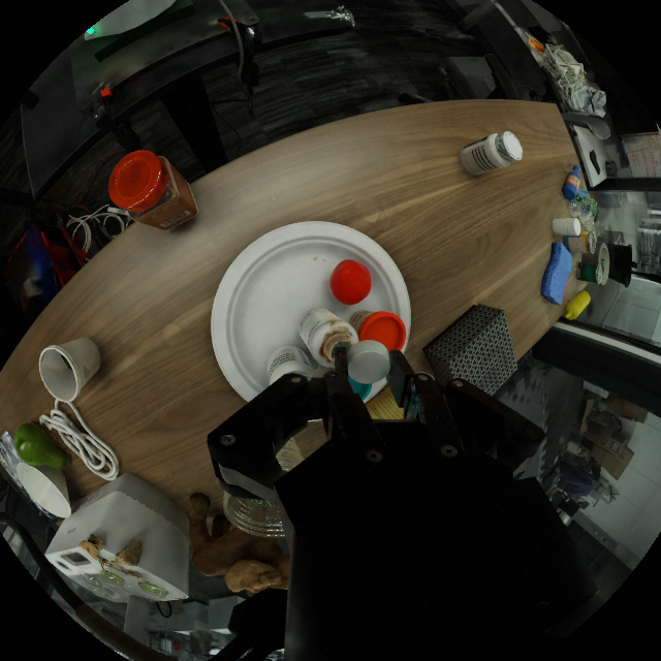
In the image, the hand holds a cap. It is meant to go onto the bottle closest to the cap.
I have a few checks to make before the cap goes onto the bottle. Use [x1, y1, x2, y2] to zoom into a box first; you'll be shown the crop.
[310, 290, 420, 400]
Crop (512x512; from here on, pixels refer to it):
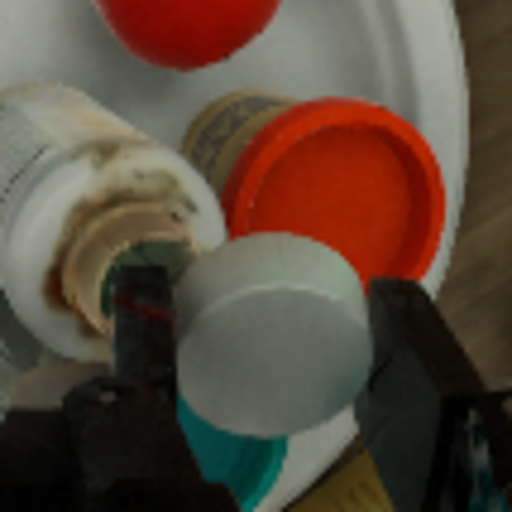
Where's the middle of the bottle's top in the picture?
(155, 294)
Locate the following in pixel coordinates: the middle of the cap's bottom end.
(266, 312)
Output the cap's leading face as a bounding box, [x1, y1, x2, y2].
[167, 231, 364, 386]
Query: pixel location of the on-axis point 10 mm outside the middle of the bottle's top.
(174, 315)
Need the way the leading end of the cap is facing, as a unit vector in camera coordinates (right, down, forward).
[0.02, -0.54, 0.84]
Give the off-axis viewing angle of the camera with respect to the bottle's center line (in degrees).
26
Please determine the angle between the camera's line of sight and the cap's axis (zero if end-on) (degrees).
39
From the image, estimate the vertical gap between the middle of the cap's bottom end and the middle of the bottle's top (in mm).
37.1
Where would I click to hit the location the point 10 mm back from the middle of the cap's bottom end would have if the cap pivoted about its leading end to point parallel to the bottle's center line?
(295, 338)
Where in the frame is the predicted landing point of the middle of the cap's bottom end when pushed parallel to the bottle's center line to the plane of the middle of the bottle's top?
(181, 237)
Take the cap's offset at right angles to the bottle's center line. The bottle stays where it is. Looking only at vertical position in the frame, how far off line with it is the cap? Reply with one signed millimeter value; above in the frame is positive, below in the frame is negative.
+9.6 mm
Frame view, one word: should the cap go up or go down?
down
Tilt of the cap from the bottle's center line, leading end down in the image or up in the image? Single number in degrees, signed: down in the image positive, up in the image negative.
-18
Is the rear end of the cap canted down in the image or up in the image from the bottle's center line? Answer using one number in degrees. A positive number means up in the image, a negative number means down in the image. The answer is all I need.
-18
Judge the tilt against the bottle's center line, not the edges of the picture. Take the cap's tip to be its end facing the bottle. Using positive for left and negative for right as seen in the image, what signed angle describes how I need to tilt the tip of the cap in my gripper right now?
15°
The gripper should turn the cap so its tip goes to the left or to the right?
So the tip goes to the left.
